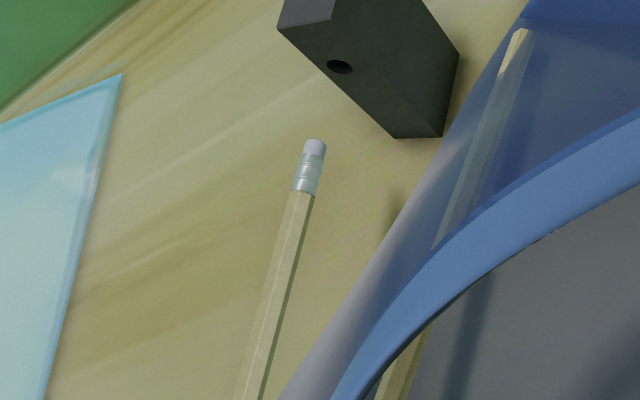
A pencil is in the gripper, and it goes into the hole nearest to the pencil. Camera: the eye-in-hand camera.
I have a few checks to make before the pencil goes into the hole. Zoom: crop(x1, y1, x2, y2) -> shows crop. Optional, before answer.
crop(230, 0, 510, 280)
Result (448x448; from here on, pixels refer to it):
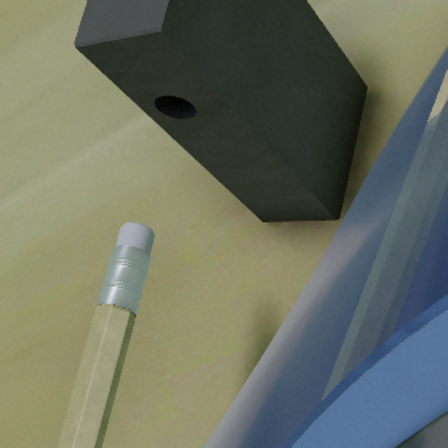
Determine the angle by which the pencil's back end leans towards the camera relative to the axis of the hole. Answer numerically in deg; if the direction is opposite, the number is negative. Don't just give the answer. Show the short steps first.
Leading end at (138, 229)
30 mm back along its center line: (100, 370)
If it were straight, that would be at (99, 372)
The difference has a component of 2.0 px closer to the camera
At about 1.02 px/mm, that's 2.0 / 1.02 = 2.0 mm
Its back end leans asin(2.0 / 30) = 4° that way, so its leading end points farther from the camera
So: 4
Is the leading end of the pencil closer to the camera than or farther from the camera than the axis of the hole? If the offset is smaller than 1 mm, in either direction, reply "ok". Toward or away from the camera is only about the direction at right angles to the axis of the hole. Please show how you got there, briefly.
Leading end at (138, 229), hole at (175, 107)
Gap along the axis ≈ 25.0 mm
Pushed straight in, it lands at (169, 118)
Its miss has a component of 11.9 px farther from the camera
Scale that way ≈ 2.34 px/mm
Offset = 11.9 / 2.34 = 5.1 mm
So: Farther
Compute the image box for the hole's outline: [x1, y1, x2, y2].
[154, 95, 196, 119]
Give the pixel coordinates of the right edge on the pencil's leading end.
(155, 233)
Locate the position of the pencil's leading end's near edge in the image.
(140, 222)
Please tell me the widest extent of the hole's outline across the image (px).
44 px
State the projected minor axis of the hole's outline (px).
21 px
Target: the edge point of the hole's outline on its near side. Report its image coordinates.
(178, 97)
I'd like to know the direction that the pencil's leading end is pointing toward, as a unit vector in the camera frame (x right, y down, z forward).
[0.24, -0.92, 0.32]
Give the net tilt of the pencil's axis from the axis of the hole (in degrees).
4 deg
